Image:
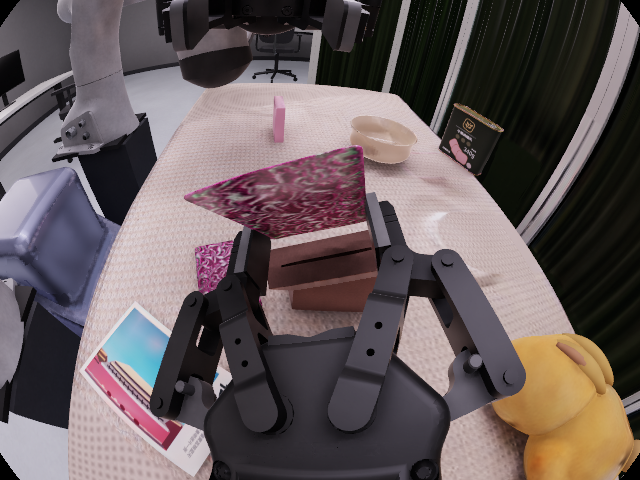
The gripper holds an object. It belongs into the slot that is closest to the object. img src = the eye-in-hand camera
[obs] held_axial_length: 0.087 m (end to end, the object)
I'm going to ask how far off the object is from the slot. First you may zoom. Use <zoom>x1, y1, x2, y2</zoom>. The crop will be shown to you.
<zoom>190, 120, 440, 370</zoom>
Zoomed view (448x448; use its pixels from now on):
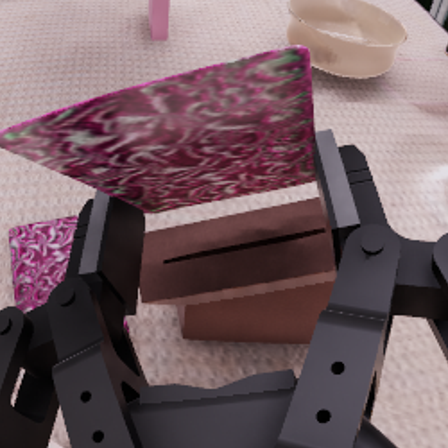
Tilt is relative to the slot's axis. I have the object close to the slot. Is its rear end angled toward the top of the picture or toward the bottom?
Bottom
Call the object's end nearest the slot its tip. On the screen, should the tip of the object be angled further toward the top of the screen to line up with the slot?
No
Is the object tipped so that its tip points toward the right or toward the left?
Its tip points toward the left.
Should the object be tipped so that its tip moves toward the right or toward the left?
Its tip should move toward the right.
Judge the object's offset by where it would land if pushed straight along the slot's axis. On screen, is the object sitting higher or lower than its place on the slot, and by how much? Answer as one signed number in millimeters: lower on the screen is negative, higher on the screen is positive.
+14.6 mm
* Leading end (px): (231, 198)
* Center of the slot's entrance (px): (241, 246)
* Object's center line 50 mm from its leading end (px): (190, 154)
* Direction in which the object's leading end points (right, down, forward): [0.18, 0.16, 0.97]
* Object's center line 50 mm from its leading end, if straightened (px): (178, 147)
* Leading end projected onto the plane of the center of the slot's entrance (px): (239, 205)
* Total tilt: 4°
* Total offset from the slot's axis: 14.6 mm
